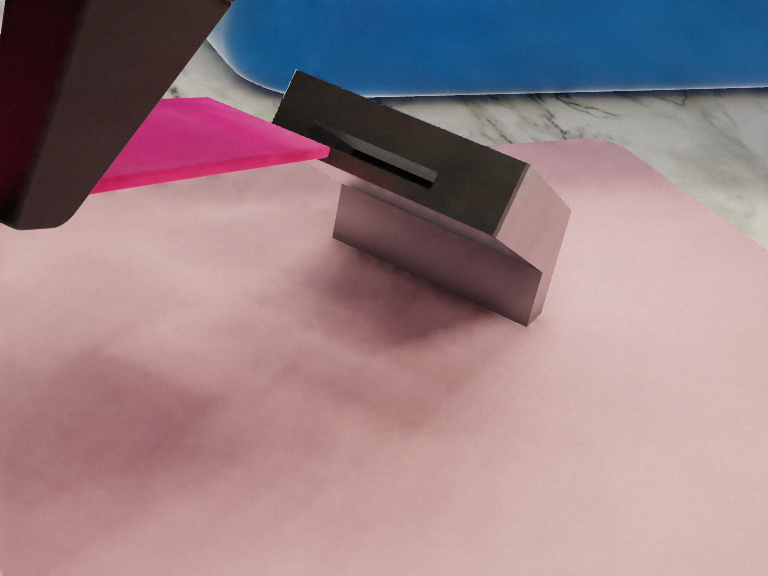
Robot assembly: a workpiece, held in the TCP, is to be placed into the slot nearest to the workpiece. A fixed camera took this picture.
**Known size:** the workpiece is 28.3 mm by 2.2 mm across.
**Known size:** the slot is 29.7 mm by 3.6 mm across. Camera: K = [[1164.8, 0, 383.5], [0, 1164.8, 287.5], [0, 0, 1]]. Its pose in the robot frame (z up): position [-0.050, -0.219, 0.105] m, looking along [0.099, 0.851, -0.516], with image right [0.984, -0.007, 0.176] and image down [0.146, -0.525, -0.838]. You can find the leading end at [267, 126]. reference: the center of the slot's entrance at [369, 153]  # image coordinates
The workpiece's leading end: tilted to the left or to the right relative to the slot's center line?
right
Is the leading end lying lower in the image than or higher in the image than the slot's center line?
higher
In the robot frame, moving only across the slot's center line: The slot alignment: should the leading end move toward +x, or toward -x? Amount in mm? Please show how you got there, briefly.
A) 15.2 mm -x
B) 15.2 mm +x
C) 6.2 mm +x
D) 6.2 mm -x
Move to the right ≈ 16.5 mm, along [0.89, -0.26, 0.37]
Move toward the bottom of the picture ≈ 3.6 mm, along [0.13, -0.64, -0.76]
x: 16.5 × 0.89 + 3.6 × 0.13 = 15.2 mm
Final answer: B
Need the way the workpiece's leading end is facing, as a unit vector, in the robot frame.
[0.43, 0.86, -0.27]
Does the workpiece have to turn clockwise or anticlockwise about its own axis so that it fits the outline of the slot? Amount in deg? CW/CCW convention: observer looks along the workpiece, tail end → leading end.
clockwise, 1°
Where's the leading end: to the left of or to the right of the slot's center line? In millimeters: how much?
left, 16.5 mm
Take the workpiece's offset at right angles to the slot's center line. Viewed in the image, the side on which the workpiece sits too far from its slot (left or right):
Left
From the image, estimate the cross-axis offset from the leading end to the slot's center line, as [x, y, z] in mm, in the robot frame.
[15.1, -6.6, 3.4]
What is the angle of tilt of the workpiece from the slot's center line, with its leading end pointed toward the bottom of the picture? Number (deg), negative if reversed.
-17
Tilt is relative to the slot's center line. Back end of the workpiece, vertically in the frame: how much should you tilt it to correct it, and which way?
17°, up
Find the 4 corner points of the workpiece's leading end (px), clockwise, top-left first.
[208, 96], [331, 146], [327, 157], [205, 107]
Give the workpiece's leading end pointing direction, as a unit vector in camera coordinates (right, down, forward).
[0.37, -0.17, 0.91]
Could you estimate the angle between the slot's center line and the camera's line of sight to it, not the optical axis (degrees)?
25°
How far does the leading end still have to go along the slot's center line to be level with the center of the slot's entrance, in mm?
12.5 mm
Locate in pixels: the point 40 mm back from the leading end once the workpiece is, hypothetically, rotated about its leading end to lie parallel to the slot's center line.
[162, 60]
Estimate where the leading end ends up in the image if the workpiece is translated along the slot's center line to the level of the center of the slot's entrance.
[293, 143]
